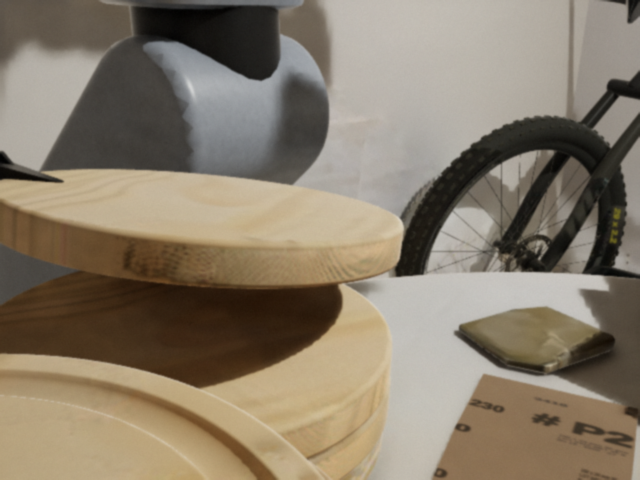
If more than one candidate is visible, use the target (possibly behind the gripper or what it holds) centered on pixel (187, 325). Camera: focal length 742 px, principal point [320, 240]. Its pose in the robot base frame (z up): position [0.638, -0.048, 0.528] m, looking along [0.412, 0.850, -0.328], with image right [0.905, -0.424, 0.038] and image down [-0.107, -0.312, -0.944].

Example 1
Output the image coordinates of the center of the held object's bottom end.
[202, 234]
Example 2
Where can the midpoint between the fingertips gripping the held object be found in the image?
[63, 201]
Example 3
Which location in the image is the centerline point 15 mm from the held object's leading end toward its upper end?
[205, 206]
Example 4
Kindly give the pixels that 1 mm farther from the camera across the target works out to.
0.9
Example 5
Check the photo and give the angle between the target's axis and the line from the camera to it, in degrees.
64.3°
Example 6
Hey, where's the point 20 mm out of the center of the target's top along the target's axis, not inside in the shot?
[186, 288]
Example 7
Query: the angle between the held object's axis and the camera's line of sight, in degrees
78.4°
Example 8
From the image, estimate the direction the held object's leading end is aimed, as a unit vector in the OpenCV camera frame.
[-0.11, 0.97, 0.19]
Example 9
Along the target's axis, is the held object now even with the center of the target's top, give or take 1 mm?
No
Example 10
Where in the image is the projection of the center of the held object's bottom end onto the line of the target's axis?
[185, 254]
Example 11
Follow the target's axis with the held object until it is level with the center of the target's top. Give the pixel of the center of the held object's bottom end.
[203, 301]
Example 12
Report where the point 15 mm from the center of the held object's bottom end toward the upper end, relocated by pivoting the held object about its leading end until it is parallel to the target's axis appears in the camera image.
[202, 207]
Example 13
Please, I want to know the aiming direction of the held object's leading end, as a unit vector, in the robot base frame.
[-0.12, -0.09, -0.99]
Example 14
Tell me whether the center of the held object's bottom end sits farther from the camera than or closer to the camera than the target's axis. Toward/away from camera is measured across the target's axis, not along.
Farther
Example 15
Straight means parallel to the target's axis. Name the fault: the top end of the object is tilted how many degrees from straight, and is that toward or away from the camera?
7.1 degrees away from the camera
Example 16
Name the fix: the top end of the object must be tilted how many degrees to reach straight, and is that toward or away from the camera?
7.1 degrees toward the camera
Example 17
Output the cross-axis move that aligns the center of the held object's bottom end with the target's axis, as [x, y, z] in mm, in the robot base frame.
[-16.1, -24.8, 0.0]
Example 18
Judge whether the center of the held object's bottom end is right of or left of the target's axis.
Right
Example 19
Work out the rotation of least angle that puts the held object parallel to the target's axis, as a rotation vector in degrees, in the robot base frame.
[5, -7, 0]
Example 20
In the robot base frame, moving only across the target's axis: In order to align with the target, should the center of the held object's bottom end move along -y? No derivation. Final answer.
Yes
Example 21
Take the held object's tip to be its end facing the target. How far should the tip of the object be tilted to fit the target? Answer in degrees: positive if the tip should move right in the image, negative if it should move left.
+5.4°
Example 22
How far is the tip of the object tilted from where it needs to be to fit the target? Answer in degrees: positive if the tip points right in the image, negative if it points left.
-5.4°
